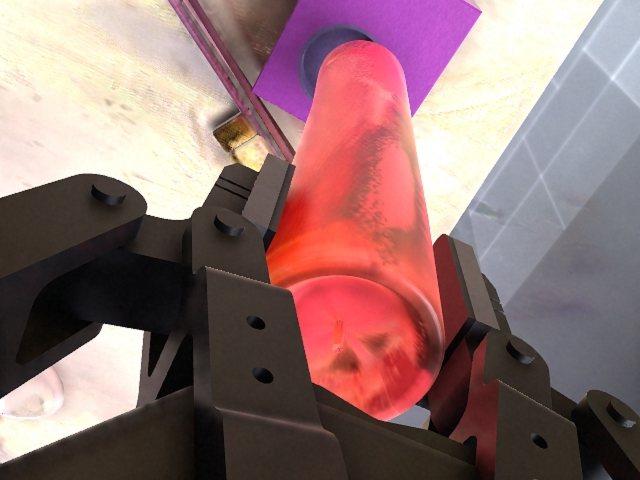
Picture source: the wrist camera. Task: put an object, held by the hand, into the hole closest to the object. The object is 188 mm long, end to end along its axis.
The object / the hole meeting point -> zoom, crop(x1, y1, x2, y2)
crop(160, 20, 480, 340)
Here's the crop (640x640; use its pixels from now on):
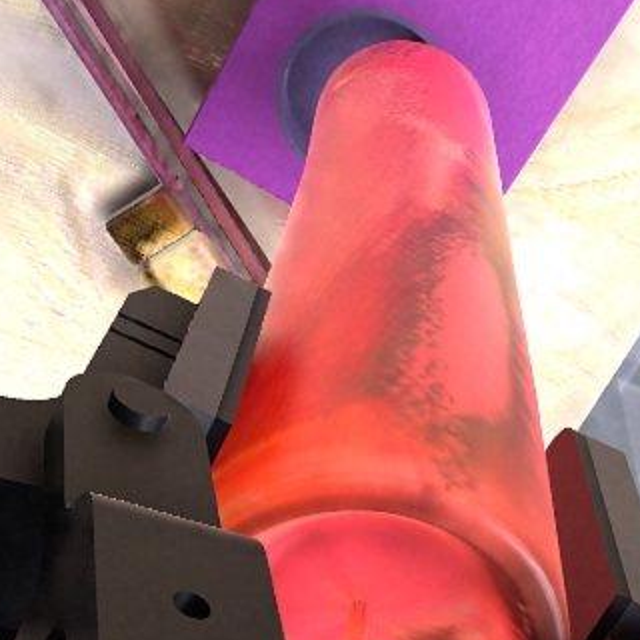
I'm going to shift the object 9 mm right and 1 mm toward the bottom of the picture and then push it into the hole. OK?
Not yet. That move goes the wrong way. Move the object 9 mm left and 1 mm toward the bottom of the picture. Then push it straight in.
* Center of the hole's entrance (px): (366, 101)
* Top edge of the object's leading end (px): (405, 37)
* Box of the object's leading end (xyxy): [315, 39, 490, 212]
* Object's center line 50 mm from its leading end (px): (393, 199)
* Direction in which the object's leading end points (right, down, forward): [0.09, -0.46, 0.88]
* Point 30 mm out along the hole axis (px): (358, 139)
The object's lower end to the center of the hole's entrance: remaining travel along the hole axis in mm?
Hard to tell from nearly end-on: about 20 to 53 mm. A side view would help.
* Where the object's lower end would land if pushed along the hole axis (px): (405, 98)
